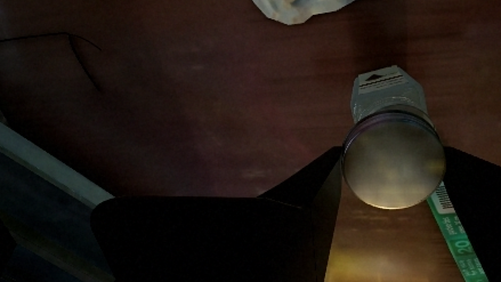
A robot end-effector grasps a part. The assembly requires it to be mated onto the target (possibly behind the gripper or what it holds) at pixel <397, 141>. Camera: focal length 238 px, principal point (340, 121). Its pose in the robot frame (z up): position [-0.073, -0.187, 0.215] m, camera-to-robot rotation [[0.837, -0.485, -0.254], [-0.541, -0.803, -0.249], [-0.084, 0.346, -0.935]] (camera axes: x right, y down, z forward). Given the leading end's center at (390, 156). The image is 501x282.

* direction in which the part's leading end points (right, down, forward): [0.08, -0.35, 0.93]
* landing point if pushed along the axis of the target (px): (387, 143)
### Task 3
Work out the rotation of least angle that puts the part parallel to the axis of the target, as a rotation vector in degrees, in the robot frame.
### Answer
[0, 0, 0]
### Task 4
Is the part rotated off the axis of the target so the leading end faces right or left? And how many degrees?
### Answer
0.0°
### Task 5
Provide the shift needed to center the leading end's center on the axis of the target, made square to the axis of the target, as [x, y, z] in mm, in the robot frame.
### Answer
[4.9, -1.7, 0.0]
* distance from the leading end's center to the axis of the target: 5 mm
